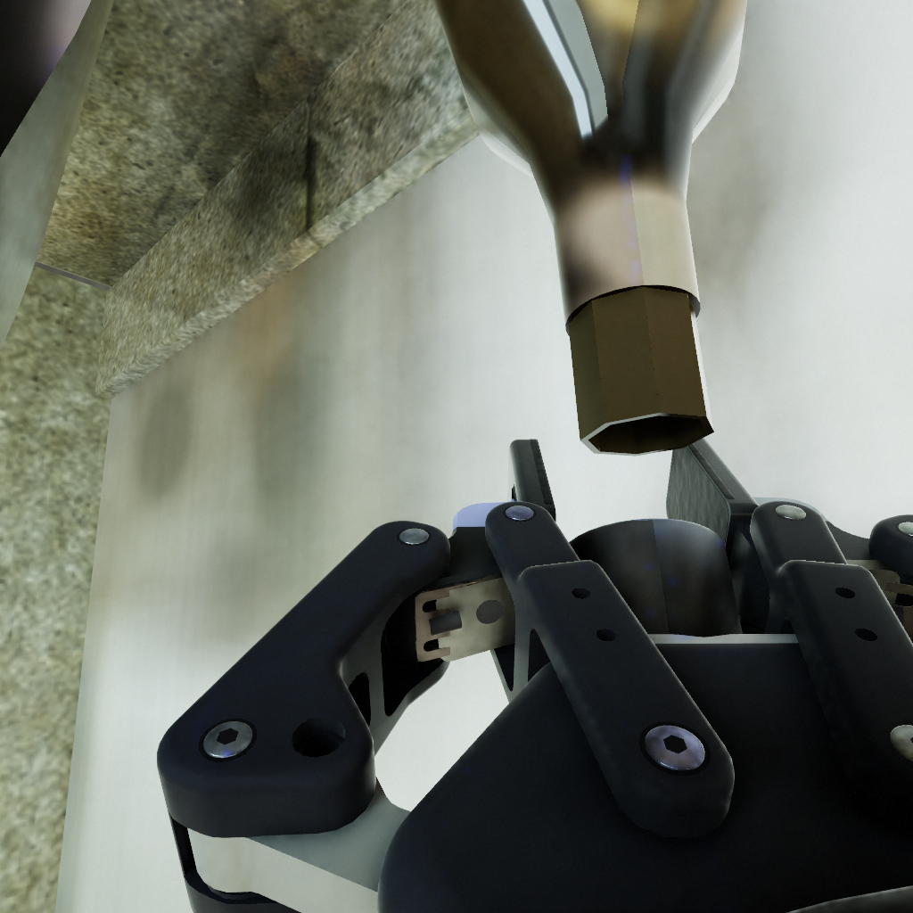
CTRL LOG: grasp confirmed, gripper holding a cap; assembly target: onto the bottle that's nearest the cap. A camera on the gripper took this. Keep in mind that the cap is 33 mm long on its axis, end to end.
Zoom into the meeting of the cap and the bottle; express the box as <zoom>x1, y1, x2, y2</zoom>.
<zoom>390, 370, 780, 760</zoom>
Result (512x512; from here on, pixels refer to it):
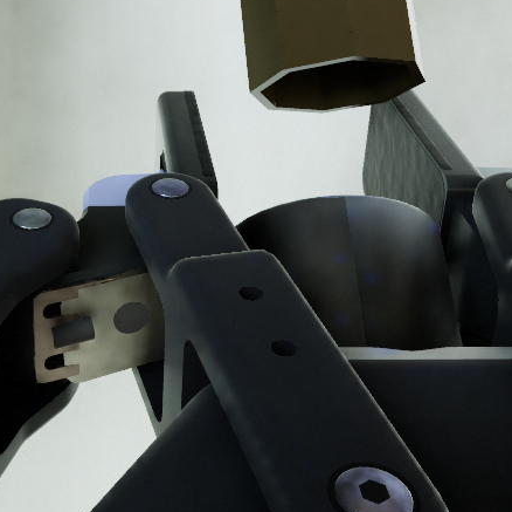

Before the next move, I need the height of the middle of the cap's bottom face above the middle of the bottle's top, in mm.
21.2

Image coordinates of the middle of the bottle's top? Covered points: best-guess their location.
[337, 87]

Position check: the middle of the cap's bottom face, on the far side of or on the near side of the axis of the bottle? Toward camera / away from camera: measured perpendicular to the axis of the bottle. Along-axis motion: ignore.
Far side

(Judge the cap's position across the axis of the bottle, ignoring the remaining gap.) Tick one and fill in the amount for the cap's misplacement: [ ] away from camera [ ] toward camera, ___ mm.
Away from camera, 3.8 mm

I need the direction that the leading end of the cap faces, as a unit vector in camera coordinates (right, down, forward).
[0.01, -0.86, 0.51]

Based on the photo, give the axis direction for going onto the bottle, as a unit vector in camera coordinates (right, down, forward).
[-0.04, -0.95, 0.30]

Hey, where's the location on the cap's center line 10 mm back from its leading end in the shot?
[335, 302]

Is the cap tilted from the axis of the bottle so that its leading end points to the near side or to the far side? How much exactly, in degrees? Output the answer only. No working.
13° to the far side

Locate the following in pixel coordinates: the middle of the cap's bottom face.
[327, 236]

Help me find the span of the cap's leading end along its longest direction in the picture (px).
217

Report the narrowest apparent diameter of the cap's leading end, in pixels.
82

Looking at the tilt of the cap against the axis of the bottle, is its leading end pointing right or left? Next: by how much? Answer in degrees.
1° left

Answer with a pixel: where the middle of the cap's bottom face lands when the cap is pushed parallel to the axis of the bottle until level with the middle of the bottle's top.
[310, 98]

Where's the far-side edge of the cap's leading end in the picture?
[333, 273]
